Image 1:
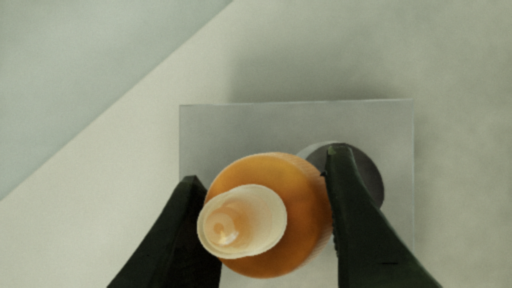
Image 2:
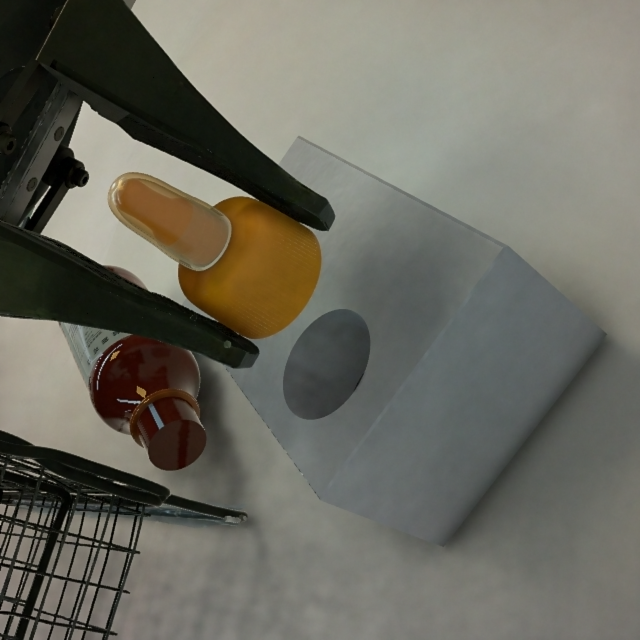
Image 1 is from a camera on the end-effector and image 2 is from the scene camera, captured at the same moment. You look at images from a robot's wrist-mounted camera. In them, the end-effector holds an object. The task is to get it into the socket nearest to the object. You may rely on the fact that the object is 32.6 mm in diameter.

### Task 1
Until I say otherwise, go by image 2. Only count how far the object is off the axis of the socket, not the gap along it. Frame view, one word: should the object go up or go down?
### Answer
down
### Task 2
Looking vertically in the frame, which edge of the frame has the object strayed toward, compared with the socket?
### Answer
The top edge
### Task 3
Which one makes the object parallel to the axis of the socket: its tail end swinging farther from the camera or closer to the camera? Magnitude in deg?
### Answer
5.1° farther
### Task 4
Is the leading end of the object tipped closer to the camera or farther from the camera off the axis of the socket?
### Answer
farther
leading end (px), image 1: [276, 211]
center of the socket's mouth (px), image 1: [330, 193]
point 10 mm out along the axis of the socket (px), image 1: [326, 195]
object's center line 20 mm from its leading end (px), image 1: [256, 213]
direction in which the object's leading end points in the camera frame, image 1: [0.27, 0.10, 0.96]
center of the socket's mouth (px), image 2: [324, 362]
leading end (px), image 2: [274, 281]
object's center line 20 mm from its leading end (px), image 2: [218, 247]
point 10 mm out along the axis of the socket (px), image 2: [299, 349]
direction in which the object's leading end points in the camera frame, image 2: [0.64, 0.38, 0.67]
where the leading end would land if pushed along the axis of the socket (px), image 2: [343, 324]
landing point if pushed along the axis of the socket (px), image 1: [294, 202]
